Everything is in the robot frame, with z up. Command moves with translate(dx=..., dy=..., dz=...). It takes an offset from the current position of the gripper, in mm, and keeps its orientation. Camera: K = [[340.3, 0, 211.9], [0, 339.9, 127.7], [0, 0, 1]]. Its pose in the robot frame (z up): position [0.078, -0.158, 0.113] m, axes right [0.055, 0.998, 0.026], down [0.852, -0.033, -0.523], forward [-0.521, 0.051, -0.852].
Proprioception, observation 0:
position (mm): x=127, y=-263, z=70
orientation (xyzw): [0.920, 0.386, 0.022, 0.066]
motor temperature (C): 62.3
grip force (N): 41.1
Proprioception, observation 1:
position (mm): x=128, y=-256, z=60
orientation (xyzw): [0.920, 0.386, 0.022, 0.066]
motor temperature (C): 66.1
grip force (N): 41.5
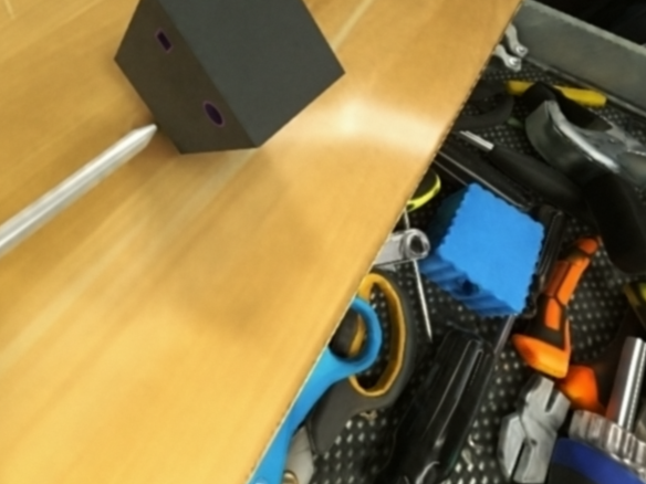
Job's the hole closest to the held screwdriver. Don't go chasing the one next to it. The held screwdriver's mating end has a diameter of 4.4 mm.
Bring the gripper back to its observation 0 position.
translate(dx=-1, dy=-7, dz=10)
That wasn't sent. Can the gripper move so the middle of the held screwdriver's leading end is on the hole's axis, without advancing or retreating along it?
translate(dx=3, dy=2, dz=-5)
